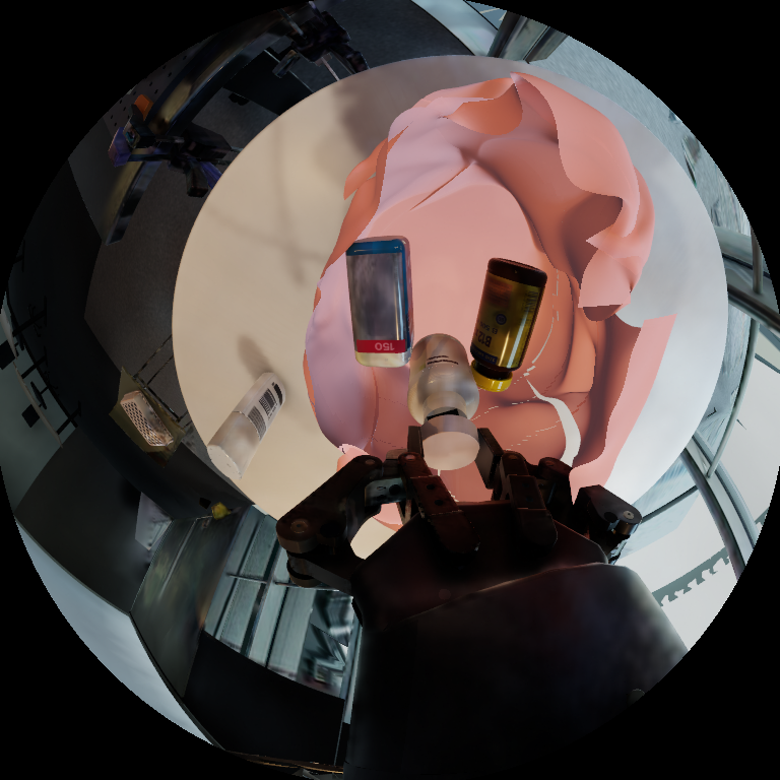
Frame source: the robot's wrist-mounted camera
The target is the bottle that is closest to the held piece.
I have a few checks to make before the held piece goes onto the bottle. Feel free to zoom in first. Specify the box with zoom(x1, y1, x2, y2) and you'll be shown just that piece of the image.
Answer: zoom(390, 380, 500, 490)
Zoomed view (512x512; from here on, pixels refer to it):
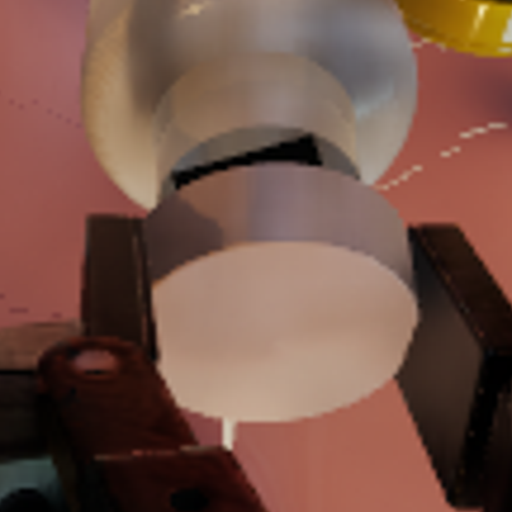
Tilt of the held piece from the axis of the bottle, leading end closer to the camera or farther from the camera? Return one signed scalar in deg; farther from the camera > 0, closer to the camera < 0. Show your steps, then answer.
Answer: Leading end at [267, 264]
10 mm back along its center line: [272, 322]
If it were straight, that would be at [272, 318]
The difference has a component of 3.8 px farther from the camera
At about 5.18 px/mm, that's 3.8 / 5.18 = 0.7 mm
Its back end leans asin(0.7 / 10) = 4° that way, so its leading end points closer to the camera
So: -4
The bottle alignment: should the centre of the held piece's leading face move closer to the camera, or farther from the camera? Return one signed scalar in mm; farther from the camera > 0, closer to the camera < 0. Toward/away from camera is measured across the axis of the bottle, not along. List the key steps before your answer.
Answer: Leading end at [267, 264], bottle at [261, 206]
Gap along the axis ≈ 13.9 mm
Pushed straight on, it lands at [261, 196]
Its miss has a component of 9.9 px closer to the camera
Scale that way ≈ 5.14 px/mm
Offset = 9.9 / 5.14 = 1.9 mm
So: 1.9
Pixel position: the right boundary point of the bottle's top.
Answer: [365, 194]
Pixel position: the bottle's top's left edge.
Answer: [156, 218]
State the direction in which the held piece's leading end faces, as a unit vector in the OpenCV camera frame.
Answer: [0.09, -0.63, 0.77]
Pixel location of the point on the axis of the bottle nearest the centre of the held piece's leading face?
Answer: [267, 274]
